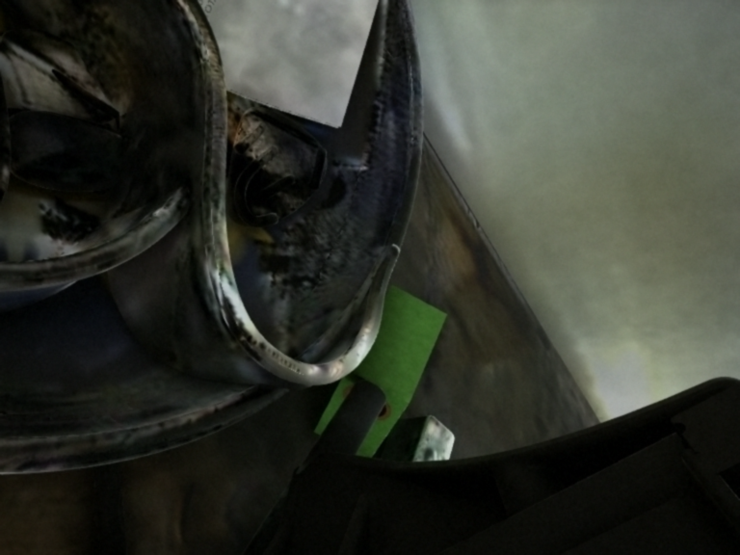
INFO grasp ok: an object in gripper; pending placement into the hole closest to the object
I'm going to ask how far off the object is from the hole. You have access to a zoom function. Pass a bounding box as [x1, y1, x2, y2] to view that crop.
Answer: [300, 310, 460, 470]
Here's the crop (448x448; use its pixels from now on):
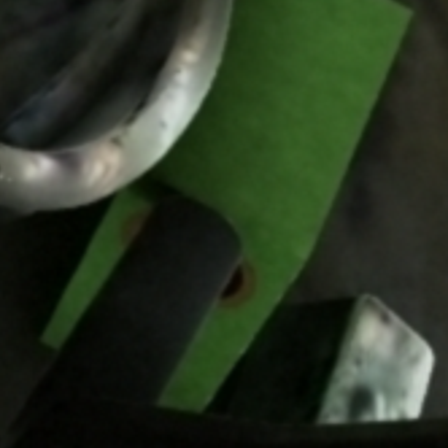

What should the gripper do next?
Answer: Tilt the object's back end 4° right and 4° towards the camera, pivoting on its leading end. Shift the object 9.3 mm away from the camera. Then push it straight in.
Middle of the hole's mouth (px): (188, 259)
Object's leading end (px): (204, 222)
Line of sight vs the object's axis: 57°
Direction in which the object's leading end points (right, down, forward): [0.45, -0.61, 0.66]
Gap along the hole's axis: 1.3 mm
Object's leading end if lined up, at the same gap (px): (184, 267)
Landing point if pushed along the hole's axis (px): (208, 214)
